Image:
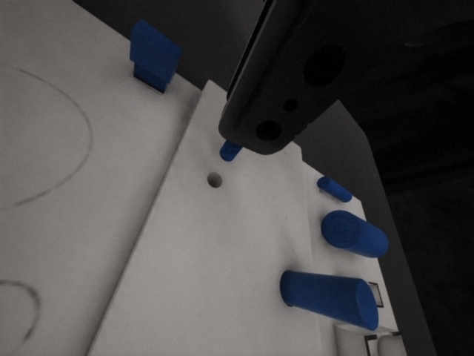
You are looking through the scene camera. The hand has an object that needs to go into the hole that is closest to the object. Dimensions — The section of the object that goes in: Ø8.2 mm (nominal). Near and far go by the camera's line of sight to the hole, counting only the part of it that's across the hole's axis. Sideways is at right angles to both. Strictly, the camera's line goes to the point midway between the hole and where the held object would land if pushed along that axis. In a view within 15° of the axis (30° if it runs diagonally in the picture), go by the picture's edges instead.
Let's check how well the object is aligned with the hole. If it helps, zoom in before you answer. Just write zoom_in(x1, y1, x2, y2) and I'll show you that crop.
zoom_in(190, 120, 290, 220)
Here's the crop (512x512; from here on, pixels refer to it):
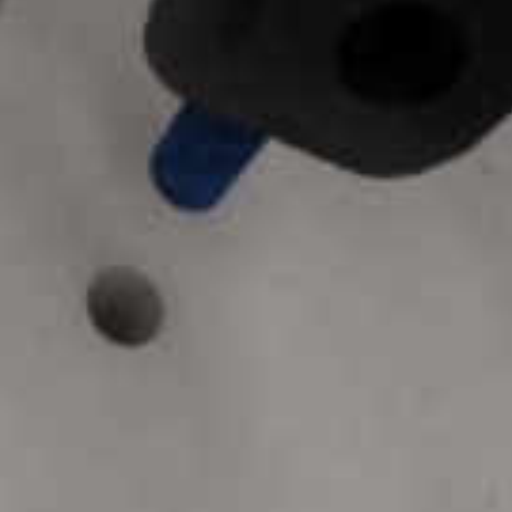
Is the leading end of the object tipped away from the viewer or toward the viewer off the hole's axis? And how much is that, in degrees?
away, 5 degrees
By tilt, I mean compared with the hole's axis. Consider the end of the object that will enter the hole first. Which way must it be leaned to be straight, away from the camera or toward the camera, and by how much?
Toward the camera, 5°
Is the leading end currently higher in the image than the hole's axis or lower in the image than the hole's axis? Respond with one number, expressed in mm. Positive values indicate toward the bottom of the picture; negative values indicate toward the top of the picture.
-6
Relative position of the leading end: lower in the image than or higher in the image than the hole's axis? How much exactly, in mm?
higher, 6 mm
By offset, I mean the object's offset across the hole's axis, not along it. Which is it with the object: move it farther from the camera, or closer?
Move it closer to the camera, 8 mm.
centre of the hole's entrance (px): (126,305)
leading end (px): (185,178)
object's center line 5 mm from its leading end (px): (204,150)
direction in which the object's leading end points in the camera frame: [-0.42, 0.42, 0.80]
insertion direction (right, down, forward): [-0.57, 0.35, 0.74]
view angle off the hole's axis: 35 degrees
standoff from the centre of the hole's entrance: 11 mm
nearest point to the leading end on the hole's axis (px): (180,264)
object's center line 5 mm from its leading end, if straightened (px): (212,154)
